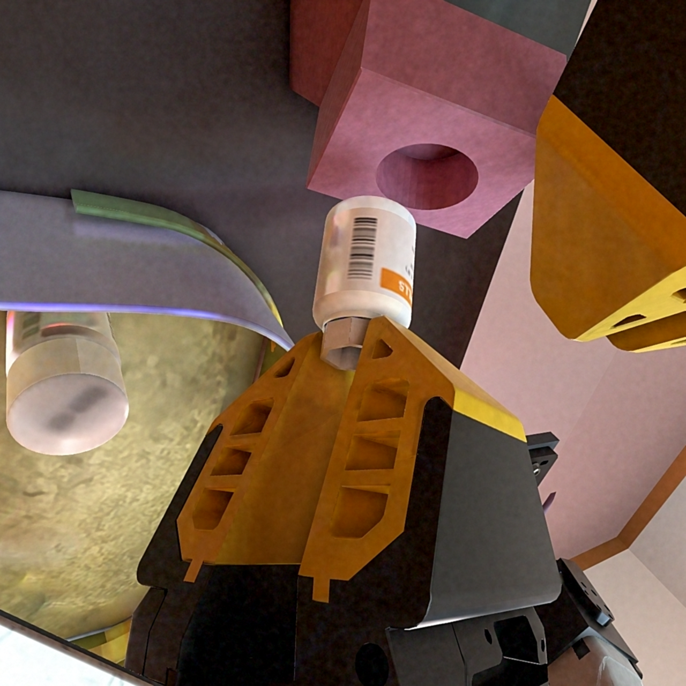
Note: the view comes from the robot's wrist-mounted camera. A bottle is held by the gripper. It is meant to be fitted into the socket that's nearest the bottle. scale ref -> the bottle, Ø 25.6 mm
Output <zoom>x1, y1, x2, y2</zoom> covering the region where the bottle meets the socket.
<zoom>160, 10, 530, 380</zoom>
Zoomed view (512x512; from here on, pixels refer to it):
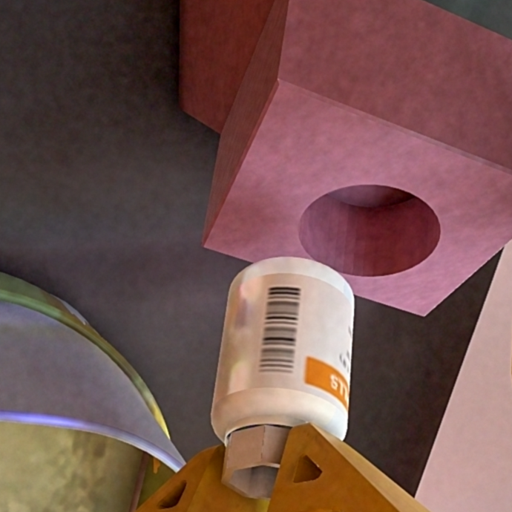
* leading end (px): [291, 295]
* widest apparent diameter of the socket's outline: 142 px
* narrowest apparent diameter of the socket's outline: 92 px
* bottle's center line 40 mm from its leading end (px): [273, 473]
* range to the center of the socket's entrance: 16.8 cm
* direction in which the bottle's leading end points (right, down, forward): [0.11, -0.91, 0.41]
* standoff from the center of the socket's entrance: 20 mm
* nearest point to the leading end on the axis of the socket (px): [361, 314]
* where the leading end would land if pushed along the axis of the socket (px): [301, 215]
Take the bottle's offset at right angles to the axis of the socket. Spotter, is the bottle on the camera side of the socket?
Yes
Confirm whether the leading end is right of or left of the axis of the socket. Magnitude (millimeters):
left, 15 mm
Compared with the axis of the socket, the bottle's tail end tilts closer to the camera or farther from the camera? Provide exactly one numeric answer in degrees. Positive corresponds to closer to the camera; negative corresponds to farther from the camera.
4
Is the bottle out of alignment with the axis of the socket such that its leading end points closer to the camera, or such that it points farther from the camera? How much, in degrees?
farther, 4 degrees
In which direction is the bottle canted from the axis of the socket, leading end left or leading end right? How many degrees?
left, 1 degree
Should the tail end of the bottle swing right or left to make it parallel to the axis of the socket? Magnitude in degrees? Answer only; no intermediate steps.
left, 1 degree
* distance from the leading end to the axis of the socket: 15 mm
